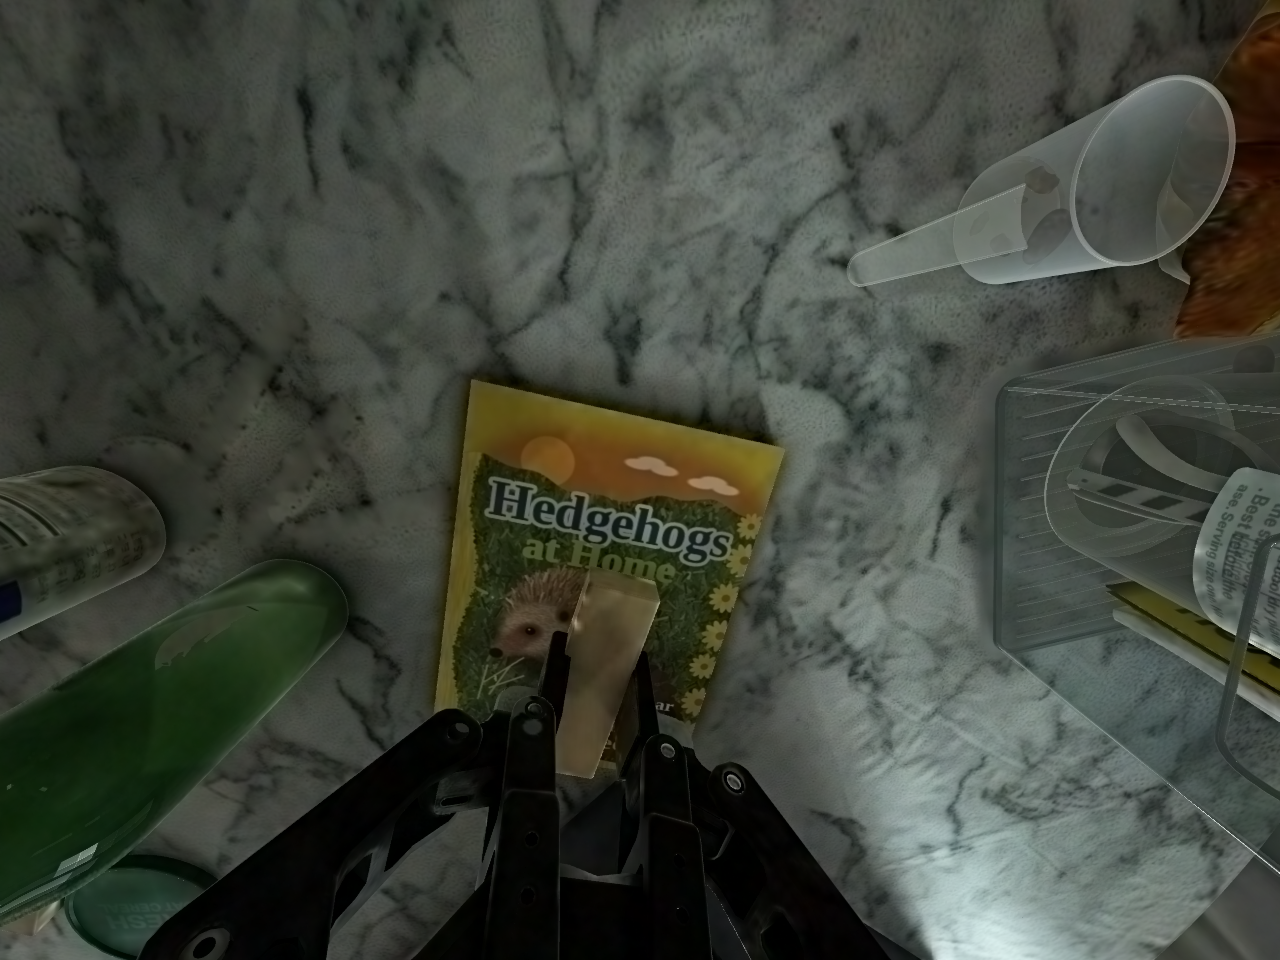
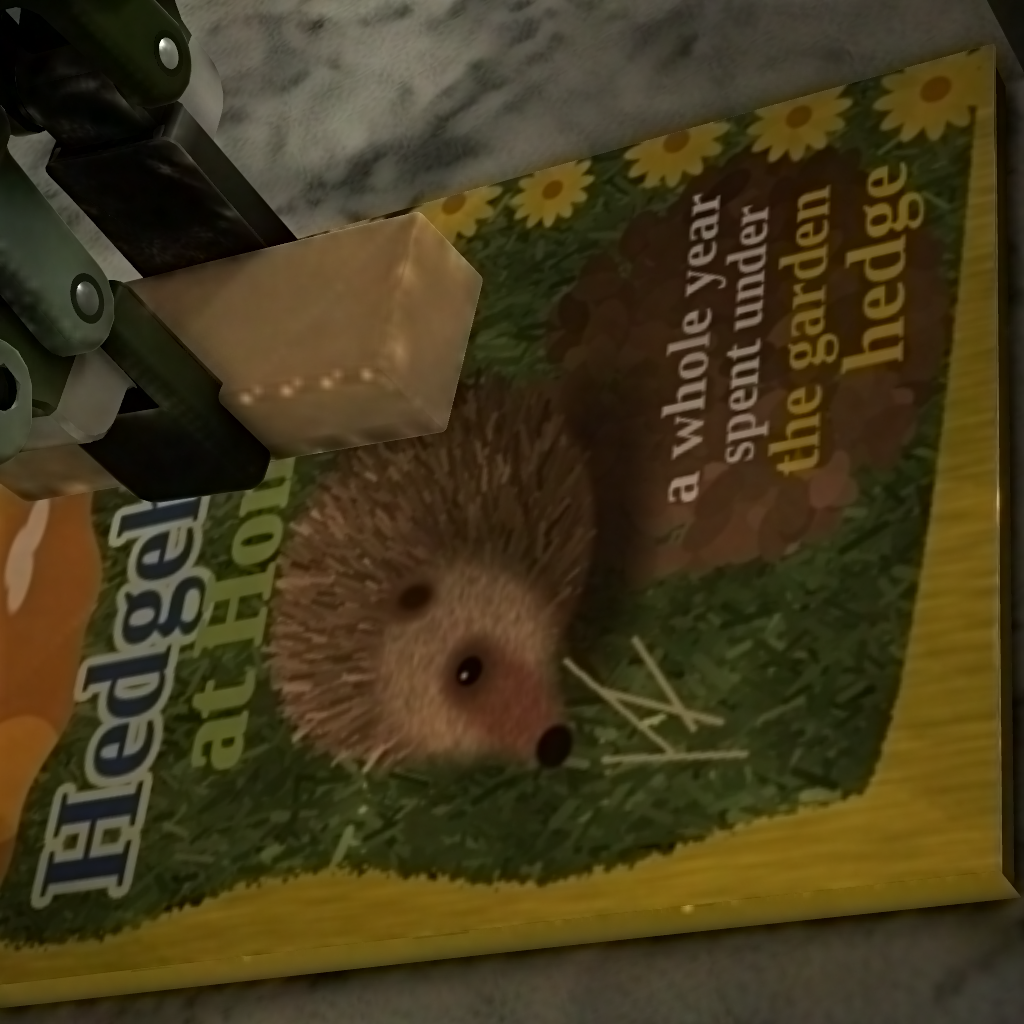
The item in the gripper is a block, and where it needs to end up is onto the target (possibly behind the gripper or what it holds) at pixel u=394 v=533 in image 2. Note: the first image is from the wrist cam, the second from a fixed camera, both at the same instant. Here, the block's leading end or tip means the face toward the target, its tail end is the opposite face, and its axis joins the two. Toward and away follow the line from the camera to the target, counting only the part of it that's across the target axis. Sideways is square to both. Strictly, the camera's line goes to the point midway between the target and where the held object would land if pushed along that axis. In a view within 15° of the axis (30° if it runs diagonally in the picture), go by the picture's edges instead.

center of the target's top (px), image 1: (591, 611)
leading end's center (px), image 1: (592, 659)
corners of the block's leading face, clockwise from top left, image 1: (590, 562), (655, 580), (593, 746), (532, 733)
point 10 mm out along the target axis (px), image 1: (590, 624)
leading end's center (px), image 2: (246, 397)
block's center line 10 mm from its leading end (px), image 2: (201, 356)
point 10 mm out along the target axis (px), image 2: (359, 499)
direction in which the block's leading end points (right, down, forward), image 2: [0.53, 0.51, 0.68]
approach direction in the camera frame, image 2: [0.47, 0.51, 0.72]
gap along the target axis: 35.6 mm
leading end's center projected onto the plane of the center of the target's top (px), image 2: (379, 527)
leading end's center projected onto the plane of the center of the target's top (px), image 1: (596, 606)

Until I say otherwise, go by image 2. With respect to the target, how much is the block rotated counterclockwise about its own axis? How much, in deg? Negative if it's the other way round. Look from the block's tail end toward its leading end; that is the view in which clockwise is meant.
-7

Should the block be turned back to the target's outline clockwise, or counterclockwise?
counterclockwise

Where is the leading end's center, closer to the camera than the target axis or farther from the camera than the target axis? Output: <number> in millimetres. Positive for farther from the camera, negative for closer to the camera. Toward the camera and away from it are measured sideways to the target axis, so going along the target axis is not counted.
3.2

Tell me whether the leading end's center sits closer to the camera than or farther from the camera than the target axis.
farther

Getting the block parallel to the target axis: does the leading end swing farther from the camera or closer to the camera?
farther

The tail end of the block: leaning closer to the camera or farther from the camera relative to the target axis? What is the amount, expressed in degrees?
4° farther

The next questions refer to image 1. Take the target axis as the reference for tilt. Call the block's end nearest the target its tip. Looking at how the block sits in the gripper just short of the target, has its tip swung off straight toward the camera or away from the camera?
Its tip has swung 4° away from the camera.

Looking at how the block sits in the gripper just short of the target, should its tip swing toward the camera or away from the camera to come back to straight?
Its tip should swing 4° toward the camera.
